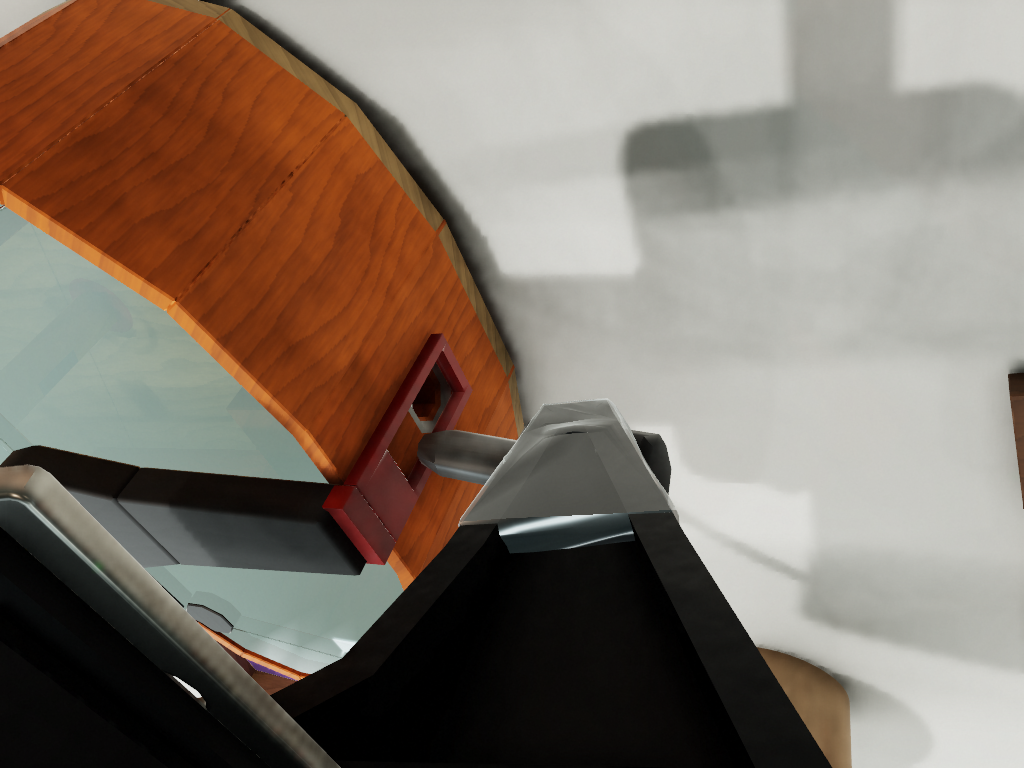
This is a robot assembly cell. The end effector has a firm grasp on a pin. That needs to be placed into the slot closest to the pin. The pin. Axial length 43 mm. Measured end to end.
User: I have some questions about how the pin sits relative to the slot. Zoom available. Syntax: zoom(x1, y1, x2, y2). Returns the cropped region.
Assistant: zoom(180, 290, 530, 640)
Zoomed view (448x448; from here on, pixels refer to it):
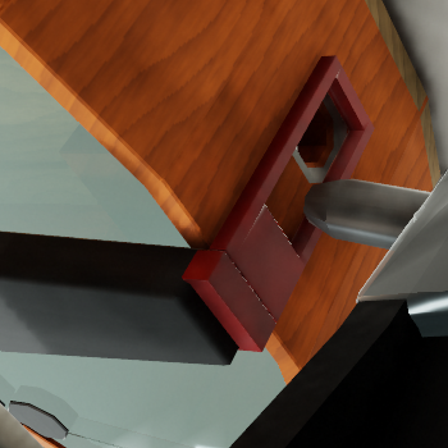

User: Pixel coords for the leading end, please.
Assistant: (313, 202)

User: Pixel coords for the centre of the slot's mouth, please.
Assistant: (317, 165)

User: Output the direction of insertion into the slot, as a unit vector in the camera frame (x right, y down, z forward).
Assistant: [-0.88, 0.03, 0.47]

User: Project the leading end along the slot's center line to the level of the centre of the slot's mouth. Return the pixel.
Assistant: (285, 202)

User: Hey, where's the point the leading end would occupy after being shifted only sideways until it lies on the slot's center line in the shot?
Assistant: (344, 165)

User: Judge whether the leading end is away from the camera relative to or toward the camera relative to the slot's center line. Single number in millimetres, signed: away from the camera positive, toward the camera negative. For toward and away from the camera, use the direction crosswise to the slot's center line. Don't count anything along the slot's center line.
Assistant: -8.1

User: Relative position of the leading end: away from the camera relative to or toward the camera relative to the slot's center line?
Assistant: toward

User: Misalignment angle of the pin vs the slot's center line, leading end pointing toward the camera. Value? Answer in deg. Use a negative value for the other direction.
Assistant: 0

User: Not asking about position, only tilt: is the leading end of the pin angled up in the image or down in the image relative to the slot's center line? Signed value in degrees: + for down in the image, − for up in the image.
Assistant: -9

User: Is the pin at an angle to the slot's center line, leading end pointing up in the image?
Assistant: yes
